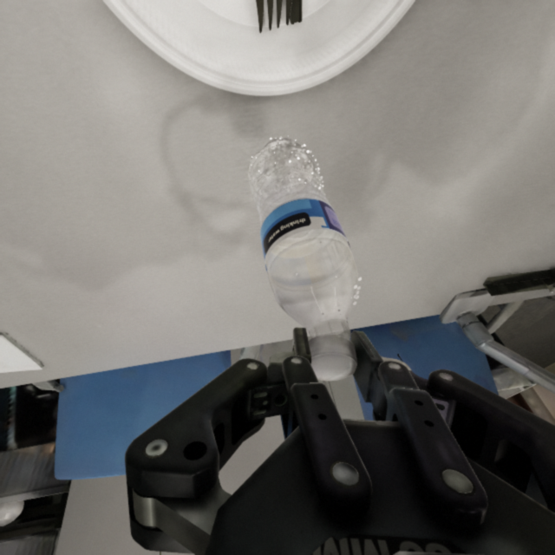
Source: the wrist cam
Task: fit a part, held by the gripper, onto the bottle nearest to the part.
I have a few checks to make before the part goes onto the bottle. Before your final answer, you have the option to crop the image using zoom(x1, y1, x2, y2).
zoom(260, 280, 370, 390)
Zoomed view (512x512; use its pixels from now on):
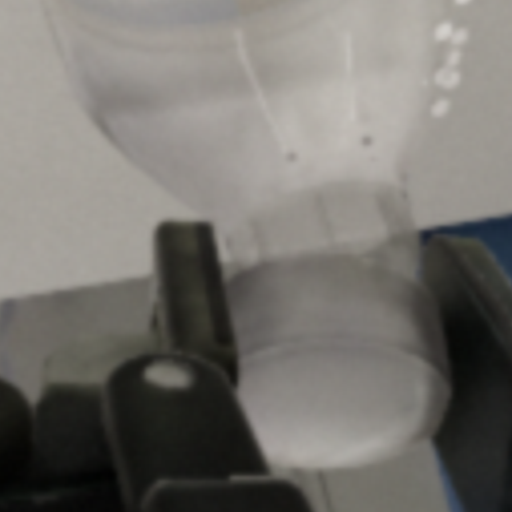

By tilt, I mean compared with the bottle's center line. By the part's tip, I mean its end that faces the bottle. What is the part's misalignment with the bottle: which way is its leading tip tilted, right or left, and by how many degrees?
Right, 8 degrees

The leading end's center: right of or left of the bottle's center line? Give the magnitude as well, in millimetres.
Left, 3.6 mm

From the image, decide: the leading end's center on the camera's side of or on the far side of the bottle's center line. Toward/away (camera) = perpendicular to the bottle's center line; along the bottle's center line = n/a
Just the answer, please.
Camera's side

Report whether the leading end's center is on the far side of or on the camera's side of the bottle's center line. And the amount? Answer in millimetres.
Camera's side, 5.1 mm

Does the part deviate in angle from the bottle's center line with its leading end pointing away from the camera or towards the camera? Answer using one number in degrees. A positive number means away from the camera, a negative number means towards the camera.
+12

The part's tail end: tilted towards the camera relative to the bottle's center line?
Yes

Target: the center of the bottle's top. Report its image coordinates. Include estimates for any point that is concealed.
(336,289)

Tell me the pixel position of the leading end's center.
(316,321)

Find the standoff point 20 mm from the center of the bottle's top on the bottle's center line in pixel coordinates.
(383,444)

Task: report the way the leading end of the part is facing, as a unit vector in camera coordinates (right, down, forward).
[0.04, -0.68, 0.73]

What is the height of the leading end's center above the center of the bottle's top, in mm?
5.3 mm

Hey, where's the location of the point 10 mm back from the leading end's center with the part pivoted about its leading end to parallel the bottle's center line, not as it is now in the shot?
(338,400)

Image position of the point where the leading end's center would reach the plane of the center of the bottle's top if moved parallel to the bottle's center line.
(304,281)

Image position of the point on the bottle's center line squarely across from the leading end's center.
(348,328)
